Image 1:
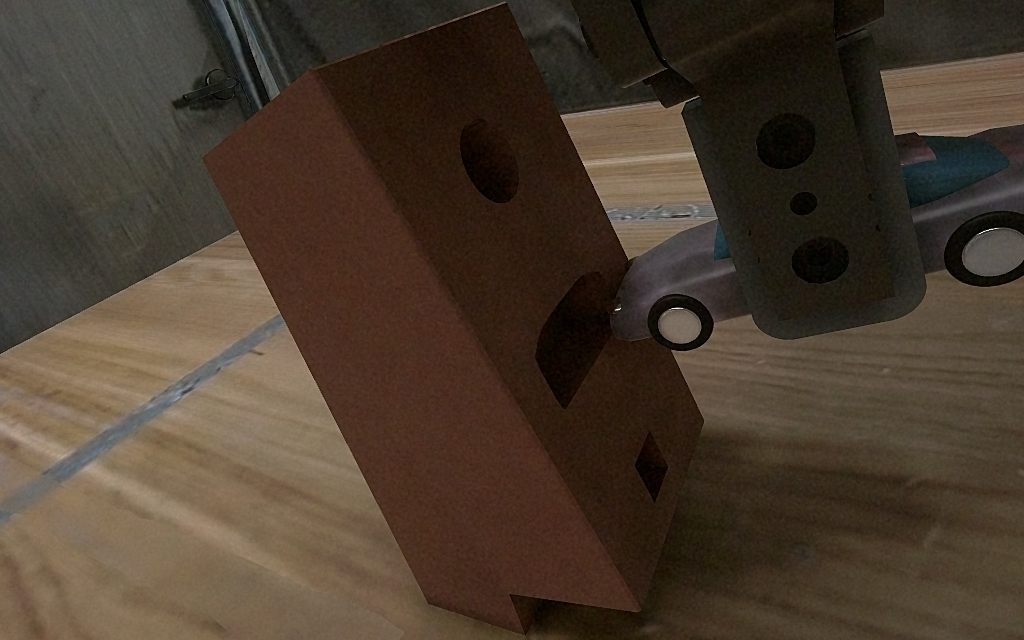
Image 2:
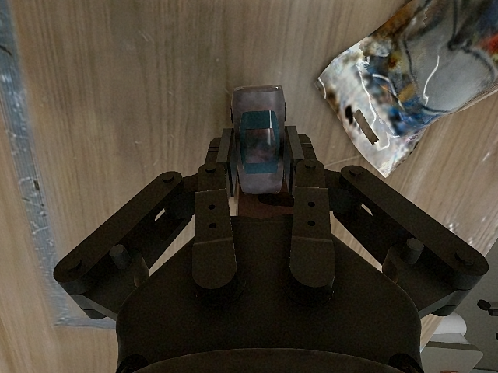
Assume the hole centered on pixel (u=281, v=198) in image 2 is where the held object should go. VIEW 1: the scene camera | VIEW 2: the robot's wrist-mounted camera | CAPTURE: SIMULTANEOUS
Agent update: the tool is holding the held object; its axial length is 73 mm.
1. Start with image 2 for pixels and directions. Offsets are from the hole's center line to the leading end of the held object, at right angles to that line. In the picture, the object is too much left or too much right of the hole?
Too much left
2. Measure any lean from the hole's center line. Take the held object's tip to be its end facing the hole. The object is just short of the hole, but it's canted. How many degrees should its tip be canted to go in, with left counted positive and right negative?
+9°
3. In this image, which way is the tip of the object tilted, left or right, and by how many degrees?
Right, 9 degrees
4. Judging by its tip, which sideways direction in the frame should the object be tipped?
Left
